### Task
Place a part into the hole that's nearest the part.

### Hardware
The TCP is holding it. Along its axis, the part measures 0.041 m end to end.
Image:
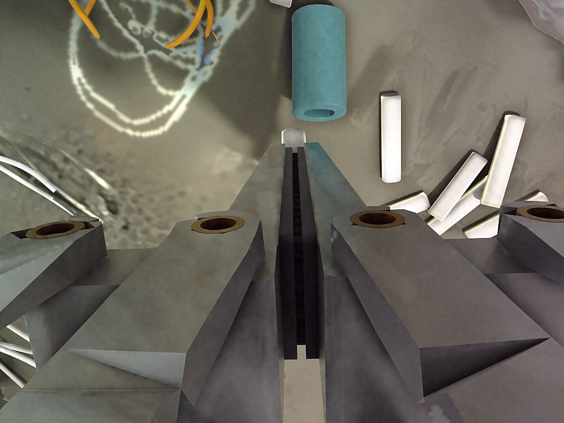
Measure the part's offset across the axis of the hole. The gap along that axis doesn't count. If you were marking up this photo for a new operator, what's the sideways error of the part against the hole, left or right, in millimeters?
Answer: Left, 8.7 mm
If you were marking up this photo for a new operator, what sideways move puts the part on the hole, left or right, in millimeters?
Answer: Right, 8.7 mm
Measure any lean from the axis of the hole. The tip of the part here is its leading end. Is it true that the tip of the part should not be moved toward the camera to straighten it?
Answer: No
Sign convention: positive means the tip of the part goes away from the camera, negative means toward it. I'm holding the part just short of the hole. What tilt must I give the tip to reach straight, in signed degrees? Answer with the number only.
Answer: -14
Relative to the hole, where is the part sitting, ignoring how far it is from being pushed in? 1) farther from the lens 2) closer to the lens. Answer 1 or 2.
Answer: 2
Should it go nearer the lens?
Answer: No
